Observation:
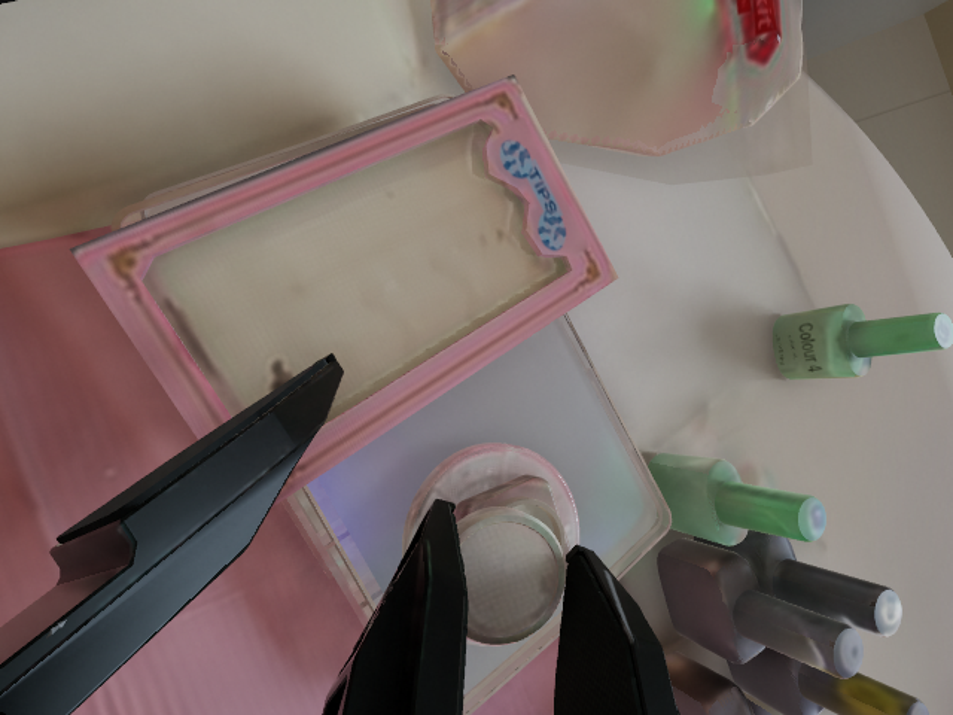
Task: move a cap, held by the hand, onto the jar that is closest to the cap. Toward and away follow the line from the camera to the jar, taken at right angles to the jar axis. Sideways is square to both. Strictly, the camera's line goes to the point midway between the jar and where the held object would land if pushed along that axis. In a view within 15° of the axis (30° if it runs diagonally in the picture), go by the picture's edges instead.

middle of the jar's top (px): [526, 543]
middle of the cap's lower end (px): [495, 570]
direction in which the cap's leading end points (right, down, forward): [-0.27, 0.08, 0.96]
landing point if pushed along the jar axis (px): [466, 552]
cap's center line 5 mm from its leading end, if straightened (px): [505, 576]

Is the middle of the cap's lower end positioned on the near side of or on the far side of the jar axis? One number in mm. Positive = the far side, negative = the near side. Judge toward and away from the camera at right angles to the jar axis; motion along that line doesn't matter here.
-15.3

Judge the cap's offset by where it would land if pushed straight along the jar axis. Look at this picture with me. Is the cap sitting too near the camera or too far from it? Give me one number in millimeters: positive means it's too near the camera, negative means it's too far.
+15.3 mm

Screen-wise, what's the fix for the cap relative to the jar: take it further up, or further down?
Take it further up on the screen.

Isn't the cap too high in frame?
No

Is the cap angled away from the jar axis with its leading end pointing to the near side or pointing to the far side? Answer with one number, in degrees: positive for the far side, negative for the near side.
+7

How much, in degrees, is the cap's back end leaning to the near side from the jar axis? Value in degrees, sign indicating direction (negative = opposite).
+7

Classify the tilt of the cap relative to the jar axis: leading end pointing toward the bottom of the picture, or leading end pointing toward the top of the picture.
up

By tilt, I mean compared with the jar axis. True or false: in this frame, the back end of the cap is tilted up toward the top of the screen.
False
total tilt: 8 degrees
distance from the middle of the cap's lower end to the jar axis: 17.9 mm
